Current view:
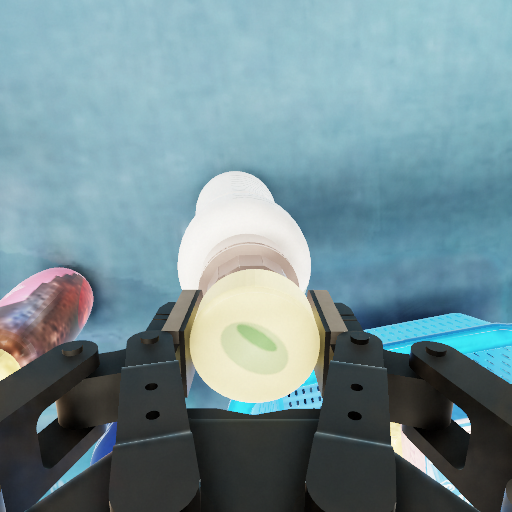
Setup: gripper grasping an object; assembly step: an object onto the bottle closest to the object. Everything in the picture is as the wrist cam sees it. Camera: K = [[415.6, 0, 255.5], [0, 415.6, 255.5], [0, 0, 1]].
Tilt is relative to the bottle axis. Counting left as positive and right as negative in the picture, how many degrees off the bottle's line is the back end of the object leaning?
4°

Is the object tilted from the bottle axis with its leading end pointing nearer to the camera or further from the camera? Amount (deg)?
0°

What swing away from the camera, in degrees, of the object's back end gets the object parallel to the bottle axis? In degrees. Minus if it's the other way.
0
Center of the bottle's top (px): [251, 308]
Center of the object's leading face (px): [254, 322]
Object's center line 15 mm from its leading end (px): [254, 344]
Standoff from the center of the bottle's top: 12.6 mm
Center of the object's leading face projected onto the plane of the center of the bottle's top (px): [252, 308]
